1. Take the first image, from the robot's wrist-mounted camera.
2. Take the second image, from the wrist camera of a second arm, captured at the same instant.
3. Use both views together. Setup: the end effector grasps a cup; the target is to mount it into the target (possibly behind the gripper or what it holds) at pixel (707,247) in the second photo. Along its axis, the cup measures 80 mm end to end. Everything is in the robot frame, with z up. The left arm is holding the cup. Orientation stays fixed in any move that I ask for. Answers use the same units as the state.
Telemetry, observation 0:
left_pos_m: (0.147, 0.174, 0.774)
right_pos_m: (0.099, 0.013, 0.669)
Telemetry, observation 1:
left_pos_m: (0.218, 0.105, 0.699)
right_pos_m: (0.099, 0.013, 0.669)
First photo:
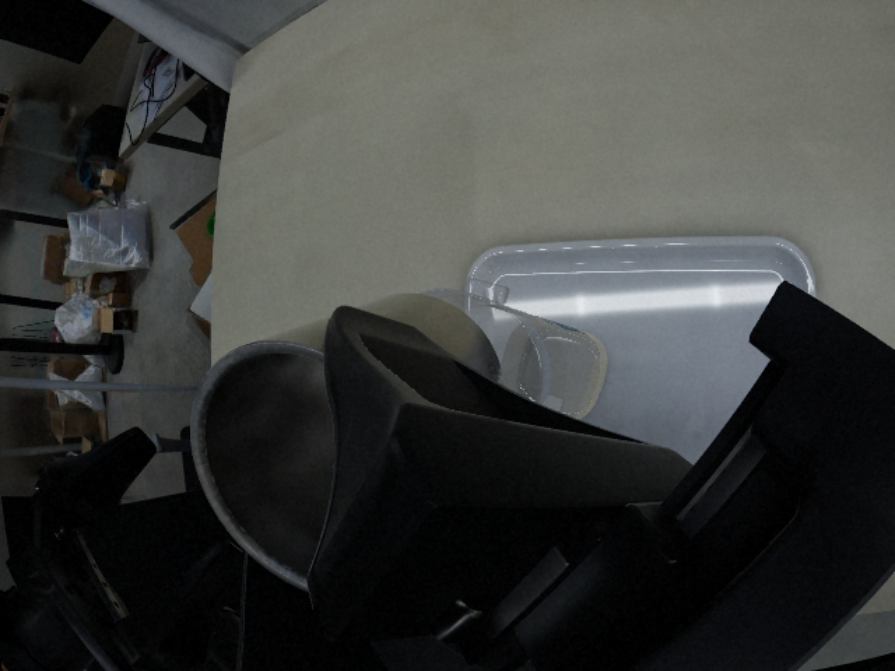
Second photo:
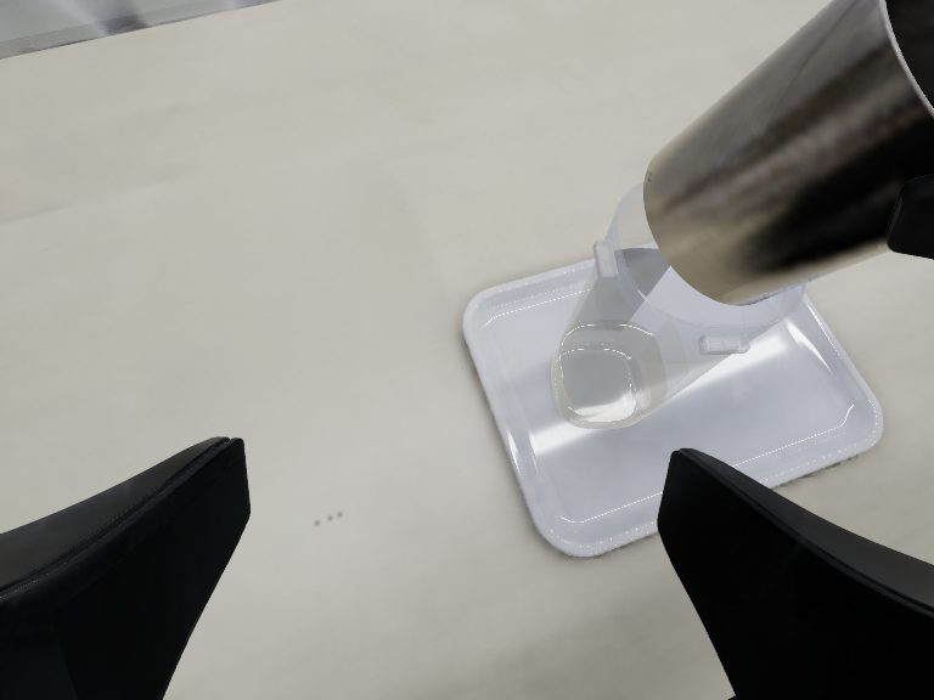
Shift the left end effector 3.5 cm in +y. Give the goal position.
(0.218, 0.140, 0.699)
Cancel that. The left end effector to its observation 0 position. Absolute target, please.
(0.147, 0.174, 0.774)
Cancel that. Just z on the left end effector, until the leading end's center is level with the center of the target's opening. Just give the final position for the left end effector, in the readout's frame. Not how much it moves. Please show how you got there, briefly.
Now at (0.218, 0.105, 0.699)
Move by (0.000, 0.000, -0.019)
x: 0.218 + 0.000 = 0.218
y: 0.105 + 0.000 = 0.105
z: 0.699 - 0.019 = 0.680
Answer: (0.218, 0.105, 0.680)
